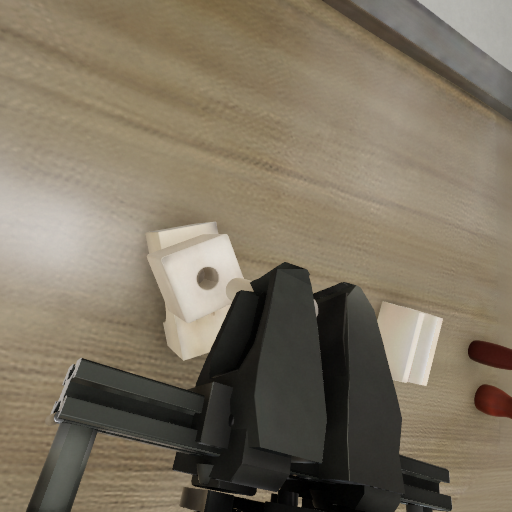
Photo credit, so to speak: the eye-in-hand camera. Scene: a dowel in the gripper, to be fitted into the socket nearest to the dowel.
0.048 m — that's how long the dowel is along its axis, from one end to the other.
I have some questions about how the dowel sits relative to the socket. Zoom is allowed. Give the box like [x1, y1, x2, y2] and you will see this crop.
[170, 230, 270, 330]
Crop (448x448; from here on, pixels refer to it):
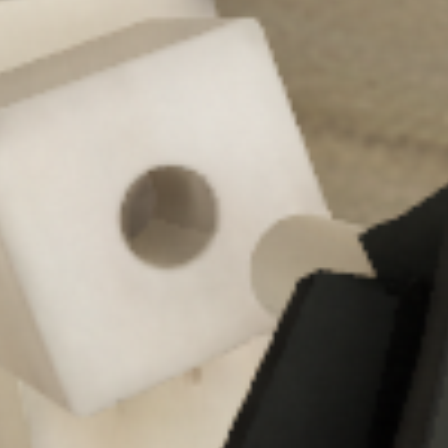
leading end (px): [299, 268]
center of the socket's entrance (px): [170, 217]
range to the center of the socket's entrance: 16.7 cm
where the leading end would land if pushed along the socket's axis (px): [213, 243]
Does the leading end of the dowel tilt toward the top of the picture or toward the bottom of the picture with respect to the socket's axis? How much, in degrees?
Unclear from this view: probably between 17 degrees up and 13 degrees down. I'd look again from closer, or from another side.
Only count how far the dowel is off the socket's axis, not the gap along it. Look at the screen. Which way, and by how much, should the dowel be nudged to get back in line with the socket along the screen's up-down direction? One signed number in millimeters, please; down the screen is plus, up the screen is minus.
-1.2 mm
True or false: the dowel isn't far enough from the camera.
False
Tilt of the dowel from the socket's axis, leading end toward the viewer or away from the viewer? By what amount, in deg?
Hard to tell from this view: probably between 22 degrees toward and 8 degrees away. I'd look again from closer, or from another side.
